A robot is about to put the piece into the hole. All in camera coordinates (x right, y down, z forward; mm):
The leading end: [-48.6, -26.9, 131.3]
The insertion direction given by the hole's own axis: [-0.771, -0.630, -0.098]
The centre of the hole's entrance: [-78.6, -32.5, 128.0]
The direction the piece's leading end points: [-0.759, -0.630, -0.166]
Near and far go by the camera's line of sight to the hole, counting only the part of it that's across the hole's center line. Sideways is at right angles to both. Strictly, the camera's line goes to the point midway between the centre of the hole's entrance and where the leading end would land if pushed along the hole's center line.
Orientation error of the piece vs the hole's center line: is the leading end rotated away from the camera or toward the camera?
Toward
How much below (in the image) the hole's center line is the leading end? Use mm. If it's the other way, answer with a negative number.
-14.6
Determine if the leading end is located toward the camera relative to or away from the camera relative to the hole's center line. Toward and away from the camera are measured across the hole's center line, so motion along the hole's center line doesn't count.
Toward
